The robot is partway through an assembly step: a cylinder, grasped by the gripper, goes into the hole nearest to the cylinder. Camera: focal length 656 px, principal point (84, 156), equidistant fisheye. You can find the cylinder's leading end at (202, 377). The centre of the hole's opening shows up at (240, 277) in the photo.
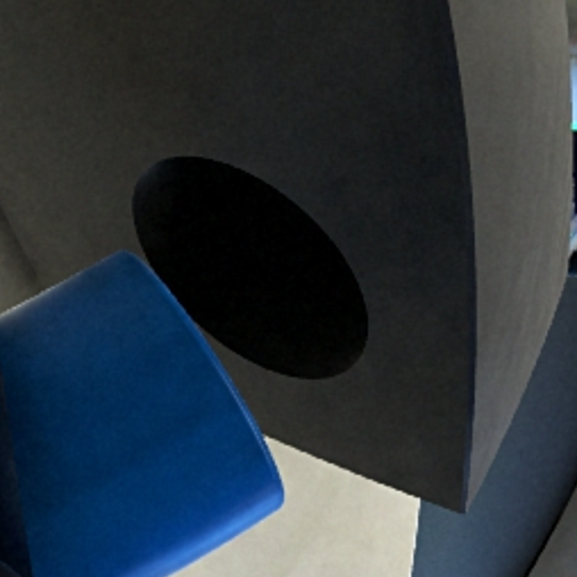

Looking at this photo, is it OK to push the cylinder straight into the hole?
Not yet. Swing the cylinder's rear end 16 degrees to the right and 16 degrees toward the viewer, pivoting on its leading end. Shift the cylinder 4.4 mm to the left and 8.0 mm away from the viewer. Then push it straight in.
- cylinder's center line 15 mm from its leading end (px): (74, 451)
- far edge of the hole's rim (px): (199, 327)
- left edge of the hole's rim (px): (135, 185)
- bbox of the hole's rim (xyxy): [132, 156, 368, 378]
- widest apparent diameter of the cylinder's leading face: 302 px
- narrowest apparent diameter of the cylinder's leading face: 41 px
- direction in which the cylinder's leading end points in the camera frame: [0.87, -0.47, 0.14]
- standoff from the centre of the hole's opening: 17.2 mm
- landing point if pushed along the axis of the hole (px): (292, 272)
